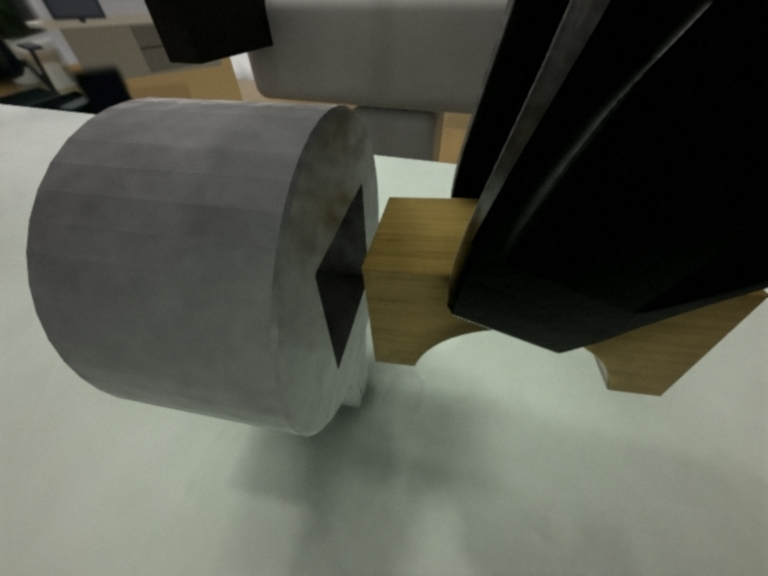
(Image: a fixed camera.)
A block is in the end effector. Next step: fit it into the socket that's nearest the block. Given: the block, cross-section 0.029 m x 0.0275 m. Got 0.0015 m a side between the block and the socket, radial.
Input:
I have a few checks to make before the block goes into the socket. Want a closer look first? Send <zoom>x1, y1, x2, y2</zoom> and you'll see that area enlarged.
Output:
<zoom>180, 150, 530, 500</zoom>
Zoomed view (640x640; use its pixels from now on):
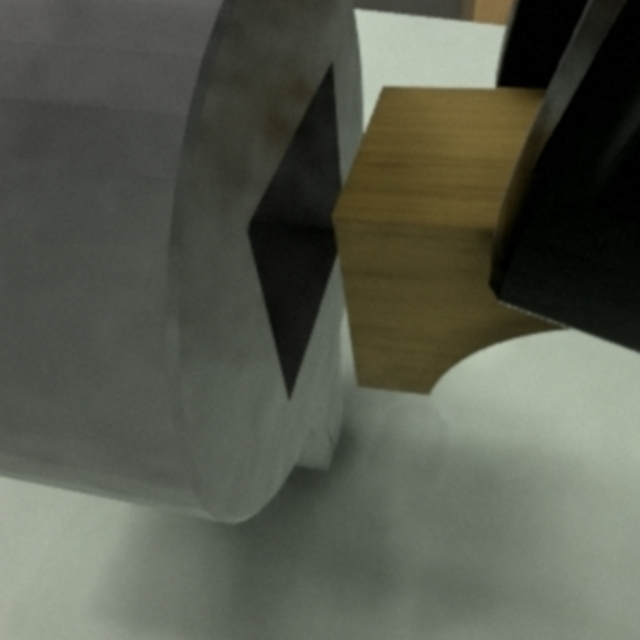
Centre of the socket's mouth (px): (311, 230)
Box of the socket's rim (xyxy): [246, 57, 345, 403]
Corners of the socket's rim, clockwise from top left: (332, 57), (345, 232), (289, 403), (246, 228)
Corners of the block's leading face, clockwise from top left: (383, 84), (391, 241), (355, 389), (330, 219)
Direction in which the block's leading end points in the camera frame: [-0.98, -0.08, 0.18]
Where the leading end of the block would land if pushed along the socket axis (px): (317, 227)
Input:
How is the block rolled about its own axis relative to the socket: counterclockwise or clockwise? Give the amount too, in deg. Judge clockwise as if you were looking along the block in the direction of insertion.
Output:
Clockwise, 4°
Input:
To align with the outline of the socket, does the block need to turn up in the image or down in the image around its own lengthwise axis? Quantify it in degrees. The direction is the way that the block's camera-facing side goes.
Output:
Down, 4°
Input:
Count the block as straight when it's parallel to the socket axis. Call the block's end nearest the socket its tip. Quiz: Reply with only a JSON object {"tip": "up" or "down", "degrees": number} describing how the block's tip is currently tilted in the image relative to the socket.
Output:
{"tip": "down", "degrees": 3}
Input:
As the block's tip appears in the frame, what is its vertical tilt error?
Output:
Tip tilted down
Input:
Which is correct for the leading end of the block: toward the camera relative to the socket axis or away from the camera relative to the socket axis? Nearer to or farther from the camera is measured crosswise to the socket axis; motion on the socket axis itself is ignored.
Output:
Away
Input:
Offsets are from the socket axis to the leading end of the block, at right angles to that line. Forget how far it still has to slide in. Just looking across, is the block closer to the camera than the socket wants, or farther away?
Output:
farther away
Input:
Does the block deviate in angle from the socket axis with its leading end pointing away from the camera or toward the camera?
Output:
Away
